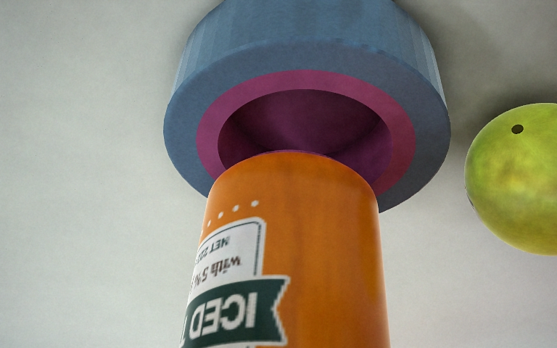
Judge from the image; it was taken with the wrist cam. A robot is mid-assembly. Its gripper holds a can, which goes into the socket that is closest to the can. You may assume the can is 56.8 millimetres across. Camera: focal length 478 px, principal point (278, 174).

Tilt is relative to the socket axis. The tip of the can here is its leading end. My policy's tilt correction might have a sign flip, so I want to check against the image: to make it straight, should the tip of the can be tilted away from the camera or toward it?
The tip should be tilted toward the camera.

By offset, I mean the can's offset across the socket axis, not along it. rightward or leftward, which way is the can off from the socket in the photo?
leftward

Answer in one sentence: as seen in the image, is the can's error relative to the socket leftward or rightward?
Its error is leftward.

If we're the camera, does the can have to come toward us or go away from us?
toward us

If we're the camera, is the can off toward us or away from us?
away from us
